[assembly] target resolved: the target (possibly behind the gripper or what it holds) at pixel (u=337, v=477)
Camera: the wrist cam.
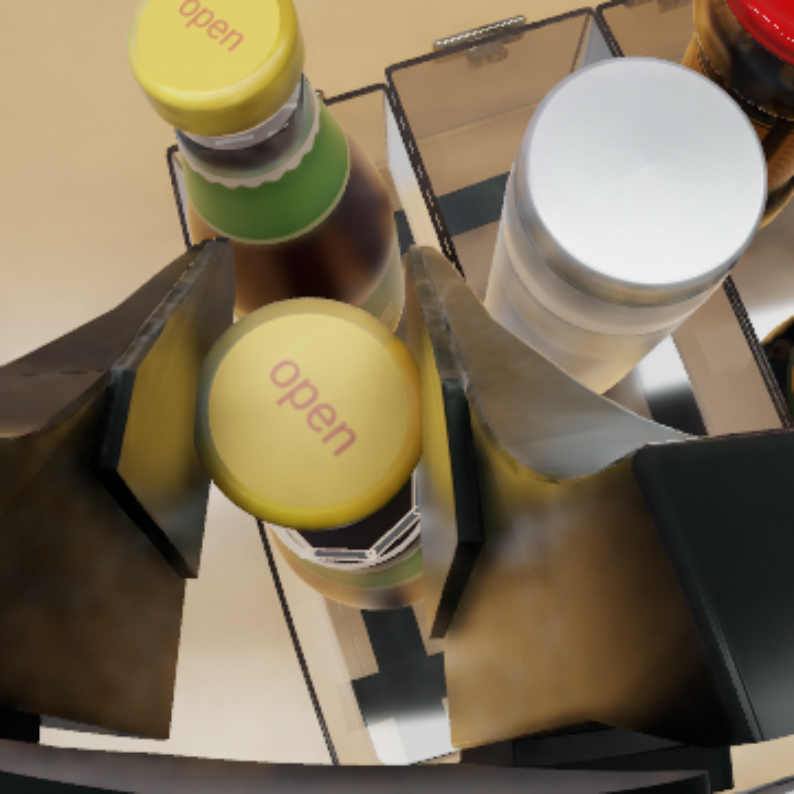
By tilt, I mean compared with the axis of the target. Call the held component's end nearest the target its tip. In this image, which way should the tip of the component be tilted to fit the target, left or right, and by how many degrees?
Right, 5 degrees

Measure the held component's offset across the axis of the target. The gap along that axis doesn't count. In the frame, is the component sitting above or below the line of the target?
Above

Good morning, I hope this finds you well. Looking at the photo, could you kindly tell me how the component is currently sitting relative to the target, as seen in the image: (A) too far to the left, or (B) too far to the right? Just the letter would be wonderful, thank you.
A

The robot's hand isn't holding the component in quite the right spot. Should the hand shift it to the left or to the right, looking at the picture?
It should shift it to the right.

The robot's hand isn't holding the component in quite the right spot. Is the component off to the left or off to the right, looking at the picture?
It's off to the left.
